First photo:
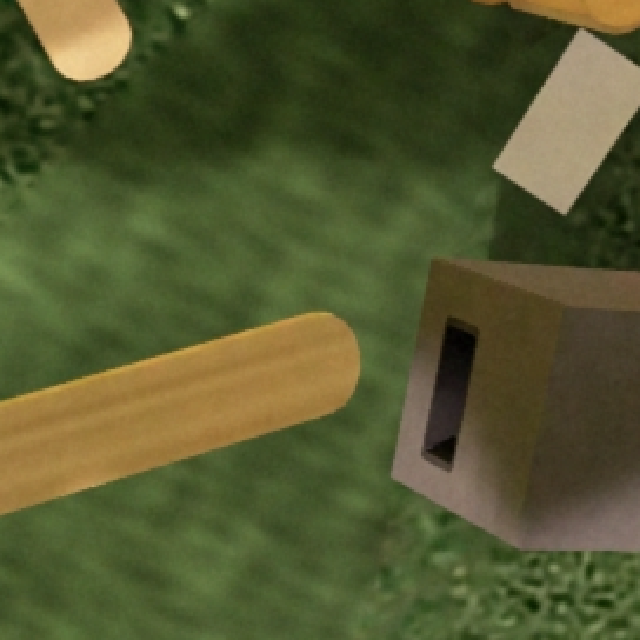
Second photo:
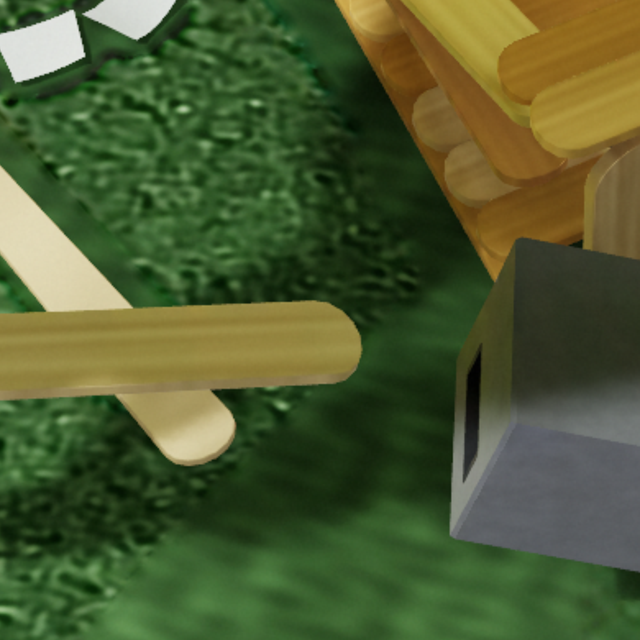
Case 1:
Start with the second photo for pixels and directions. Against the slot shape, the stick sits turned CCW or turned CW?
CCW

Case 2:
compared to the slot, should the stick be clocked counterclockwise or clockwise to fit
clockwise

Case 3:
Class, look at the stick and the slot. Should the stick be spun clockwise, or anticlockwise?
clockwise

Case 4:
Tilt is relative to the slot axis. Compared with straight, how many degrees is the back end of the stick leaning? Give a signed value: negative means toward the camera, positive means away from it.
-12°

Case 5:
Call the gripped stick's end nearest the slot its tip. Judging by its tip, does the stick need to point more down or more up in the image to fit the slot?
down

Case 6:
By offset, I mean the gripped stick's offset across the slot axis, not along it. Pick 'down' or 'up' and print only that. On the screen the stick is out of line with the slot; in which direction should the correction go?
down

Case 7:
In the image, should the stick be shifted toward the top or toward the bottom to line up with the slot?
Toward the bottom
